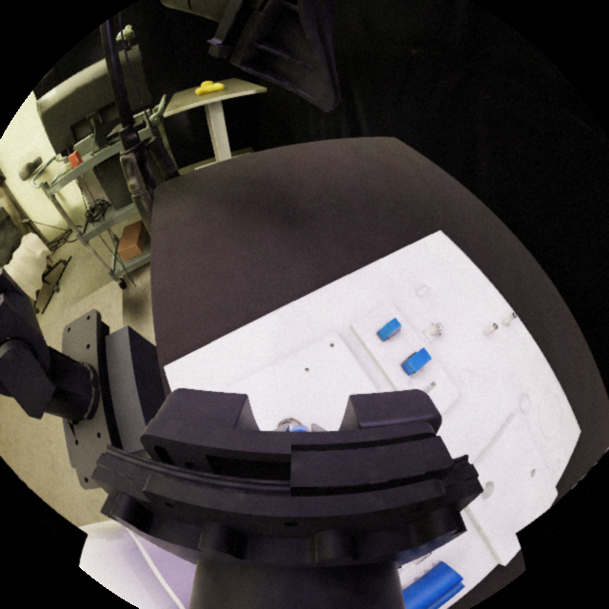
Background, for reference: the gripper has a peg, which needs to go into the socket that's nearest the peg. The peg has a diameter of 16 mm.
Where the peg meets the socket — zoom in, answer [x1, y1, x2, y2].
[250, 400, 350, 500]
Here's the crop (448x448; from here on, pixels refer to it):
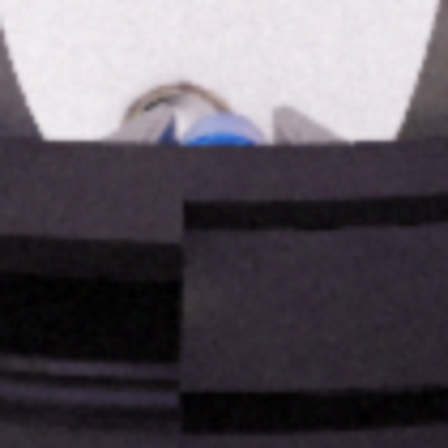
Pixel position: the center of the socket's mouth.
[179, 143]
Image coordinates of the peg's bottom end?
[223, 156]
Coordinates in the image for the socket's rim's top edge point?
[179, 93]
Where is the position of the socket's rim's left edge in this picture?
[126, 141]
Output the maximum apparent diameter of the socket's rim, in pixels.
104
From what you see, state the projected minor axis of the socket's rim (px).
99
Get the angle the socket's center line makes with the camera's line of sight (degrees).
3
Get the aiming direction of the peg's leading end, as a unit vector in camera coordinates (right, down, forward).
[-0.01, 0.43, 0.90]
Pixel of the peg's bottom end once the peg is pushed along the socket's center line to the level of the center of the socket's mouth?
[223, 156]
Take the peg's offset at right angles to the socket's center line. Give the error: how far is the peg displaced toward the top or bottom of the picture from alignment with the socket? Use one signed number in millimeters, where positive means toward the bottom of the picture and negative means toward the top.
+2 mm
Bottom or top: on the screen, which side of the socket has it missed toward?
bottom
